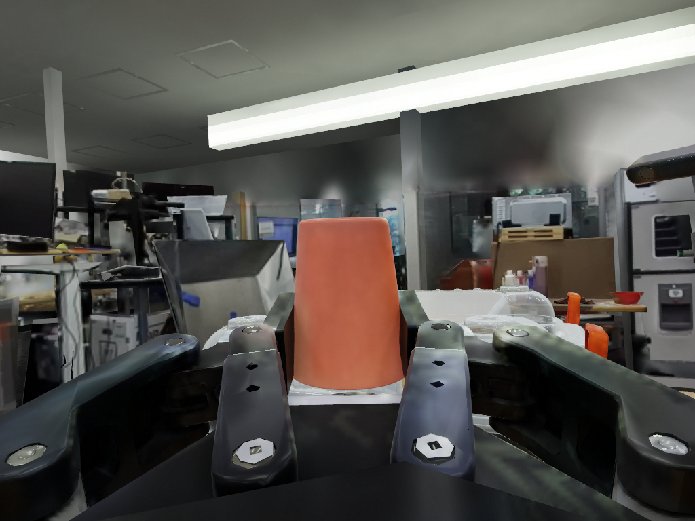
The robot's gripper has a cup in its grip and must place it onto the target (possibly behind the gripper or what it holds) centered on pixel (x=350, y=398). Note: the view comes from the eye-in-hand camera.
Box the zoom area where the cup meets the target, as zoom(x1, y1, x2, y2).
zoom(220, 160, 530, 470)
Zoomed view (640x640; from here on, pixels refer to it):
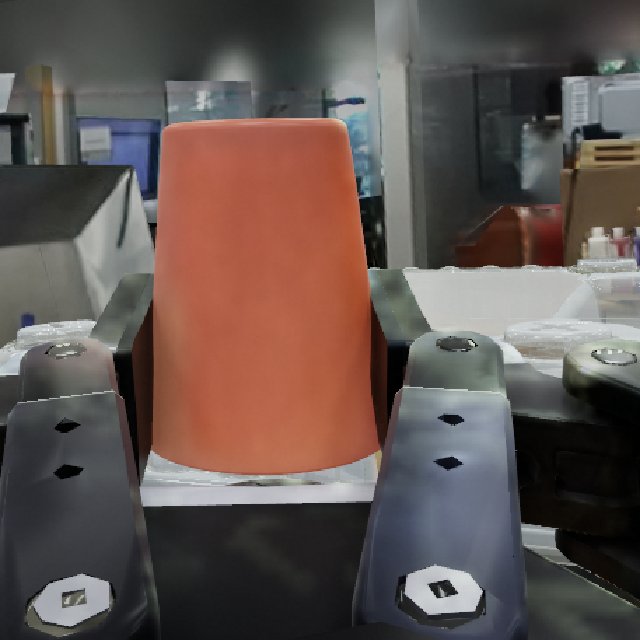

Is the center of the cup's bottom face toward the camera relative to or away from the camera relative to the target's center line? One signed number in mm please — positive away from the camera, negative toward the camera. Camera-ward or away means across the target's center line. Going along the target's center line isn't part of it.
-2.4

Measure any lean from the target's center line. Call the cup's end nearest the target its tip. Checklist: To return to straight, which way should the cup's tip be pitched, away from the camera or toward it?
The tip should be pitched 3° toward the camera.

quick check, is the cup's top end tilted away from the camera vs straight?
no

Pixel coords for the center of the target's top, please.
(270, 491)

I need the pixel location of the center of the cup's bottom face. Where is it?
(266, 435)

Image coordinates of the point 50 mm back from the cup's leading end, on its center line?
(254, 135)

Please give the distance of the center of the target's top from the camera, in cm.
16.1 cm

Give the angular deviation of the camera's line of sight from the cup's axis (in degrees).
72°

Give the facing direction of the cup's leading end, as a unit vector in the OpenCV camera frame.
[0.04, 1.00, 0.07]

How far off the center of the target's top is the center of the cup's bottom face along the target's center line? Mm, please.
10.2 mm

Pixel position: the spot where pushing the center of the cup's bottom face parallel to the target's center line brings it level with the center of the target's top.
(269, 496)
